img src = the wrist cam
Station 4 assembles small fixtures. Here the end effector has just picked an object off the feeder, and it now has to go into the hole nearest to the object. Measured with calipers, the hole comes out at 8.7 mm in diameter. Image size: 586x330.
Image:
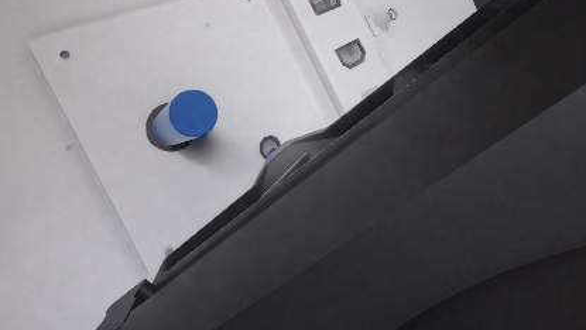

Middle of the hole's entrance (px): (270, 148)
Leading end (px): (274, 156)
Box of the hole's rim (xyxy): [262, 139, 278, 157]
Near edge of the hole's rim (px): (262, 148)
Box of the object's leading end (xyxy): [266, 147, 282, 164]
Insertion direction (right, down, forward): [-0.47, 0.21, 0.85]
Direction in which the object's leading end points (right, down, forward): [-0.32, 0.03, 0.95]
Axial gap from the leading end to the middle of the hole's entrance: 5 mm
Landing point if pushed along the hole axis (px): (270, 156)
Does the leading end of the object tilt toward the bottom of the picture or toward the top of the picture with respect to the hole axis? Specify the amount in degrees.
Hard to tell from this view: somewhere between 50° up and 5° up. A closer look or another angle would help.
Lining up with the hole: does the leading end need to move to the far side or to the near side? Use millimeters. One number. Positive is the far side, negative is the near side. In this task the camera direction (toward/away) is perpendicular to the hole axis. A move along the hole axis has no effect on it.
1
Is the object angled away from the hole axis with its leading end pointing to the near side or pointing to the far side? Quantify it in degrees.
Can't tell exactly from this view: somewhere between 2° to the far side and 47° to the far side. A closer look or another angle would help.
